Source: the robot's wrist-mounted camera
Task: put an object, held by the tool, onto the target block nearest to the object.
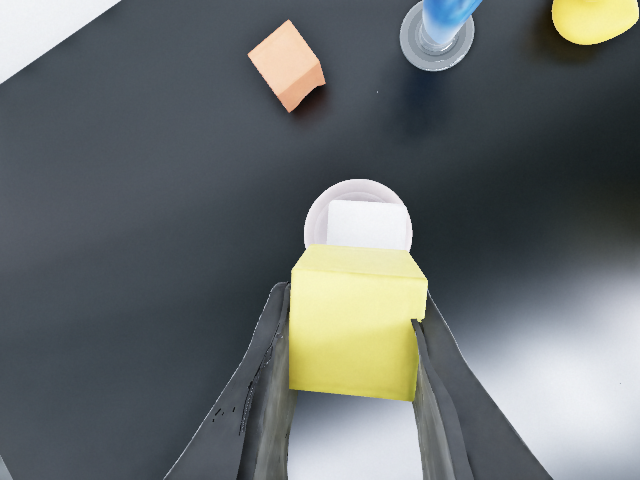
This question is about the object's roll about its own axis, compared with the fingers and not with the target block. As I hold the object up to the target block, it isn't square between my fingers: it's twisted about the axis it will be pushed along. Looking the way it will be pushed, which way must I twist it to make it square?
Counterclockwise
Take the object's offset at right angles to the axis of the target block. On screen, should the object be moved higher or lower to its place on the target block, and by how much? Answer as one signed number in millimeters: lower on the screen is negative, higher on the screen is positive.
+17.6 mm
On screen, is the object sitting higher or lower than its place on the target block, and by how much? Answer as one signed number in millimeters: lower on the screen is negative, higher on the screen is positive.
-17.6 mm
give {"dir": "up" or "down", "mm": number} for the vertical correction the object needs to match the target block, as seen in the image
{"dir": "up", "mm": 17.6}
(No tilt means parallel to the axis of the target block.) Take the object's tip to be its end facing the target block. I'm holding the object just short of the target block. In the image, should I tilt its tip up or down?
Down
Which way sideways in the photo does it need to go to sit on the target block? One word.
right
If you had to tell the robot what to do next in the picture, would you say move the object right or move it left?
I'd say move it right.
